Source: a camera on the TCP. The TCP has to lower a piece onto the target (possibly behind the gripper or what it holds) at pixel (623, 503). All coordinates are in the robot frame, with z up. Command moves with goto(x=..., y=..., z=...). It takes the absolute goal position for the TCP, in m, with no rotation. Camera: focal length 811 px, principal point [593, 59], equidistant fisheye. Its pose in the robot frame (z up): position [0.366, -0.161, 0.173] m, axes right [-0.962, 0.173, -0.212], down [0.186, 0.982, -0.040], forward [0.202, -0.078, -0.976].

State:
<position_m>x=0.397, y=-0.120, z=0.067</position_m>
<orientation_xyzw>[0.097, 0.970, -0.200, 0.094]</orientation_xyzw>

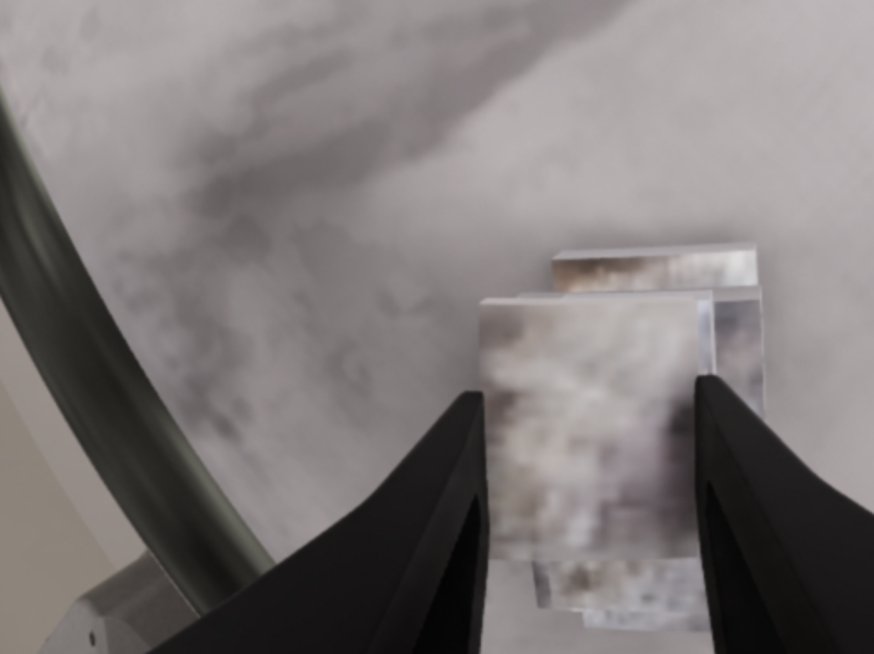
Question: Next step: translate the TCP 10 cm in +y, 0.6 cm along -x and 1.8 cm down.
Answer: goto(x=0.391, y=-0.020, z=0.049)
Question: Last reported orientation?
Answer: [0.097, 0.970, -0.200, 0.094]
